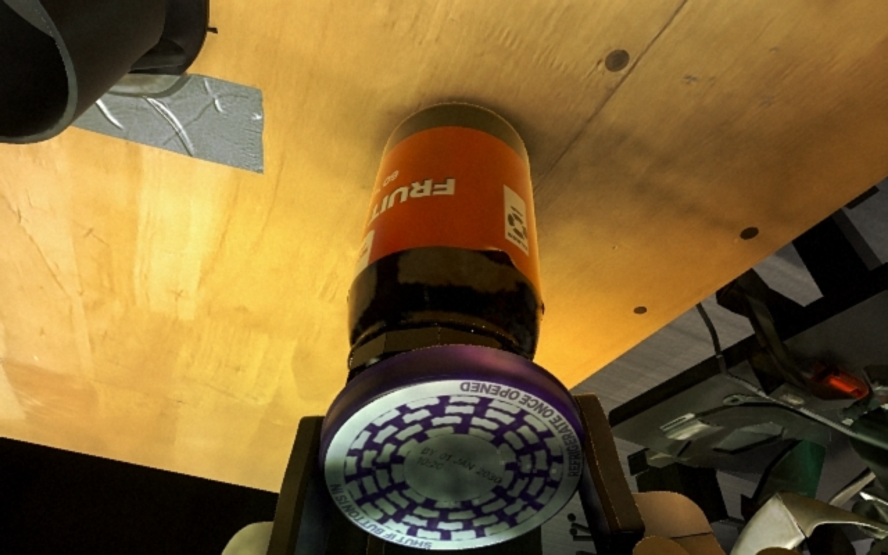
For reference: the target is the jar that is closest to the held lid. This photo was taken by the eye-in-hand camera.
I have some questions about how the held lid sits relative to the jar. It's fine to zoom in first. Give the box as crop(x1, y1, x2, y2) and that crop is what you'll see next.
crop(280, 115, 720, 555)
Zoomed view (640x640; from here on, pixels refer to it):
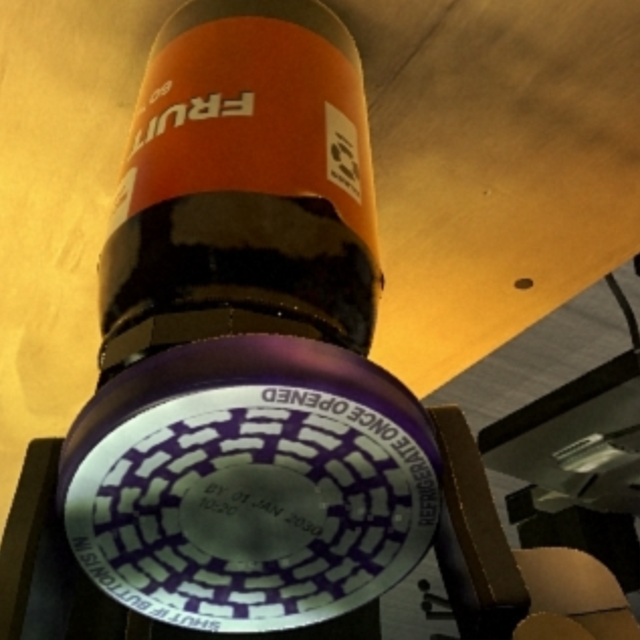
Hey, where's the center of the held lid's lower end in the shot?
[250, 480]
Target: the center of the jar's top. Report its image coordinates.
[229, 415]
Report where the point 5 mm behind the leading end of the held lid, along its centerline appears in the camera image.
[252, 503]
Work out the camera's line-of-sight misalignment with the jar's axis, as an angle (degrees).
63°
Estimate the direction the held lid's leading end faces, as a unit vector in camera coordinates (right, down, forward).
[-0.03, -0.51, 0.86]
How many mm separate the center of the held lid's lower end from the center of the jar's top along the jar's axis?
22.2 mm
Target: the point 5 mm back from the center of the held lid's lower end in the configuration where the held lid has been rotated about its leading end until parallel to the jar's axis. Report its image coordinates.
[249, 508]
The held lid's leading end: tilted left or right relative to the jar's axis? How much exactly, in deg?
Left, 5°
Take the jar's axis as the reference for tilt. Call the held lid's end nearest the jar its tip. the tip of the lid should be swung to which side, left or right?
right
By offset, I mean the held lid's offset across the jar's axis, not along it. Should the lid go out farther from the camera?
Yes
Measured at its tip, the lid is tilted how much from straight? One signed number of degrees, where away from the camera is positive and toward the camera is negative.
+18°
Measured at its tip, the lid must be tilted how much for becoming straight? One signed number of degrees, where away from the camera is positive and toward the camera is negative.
-18°
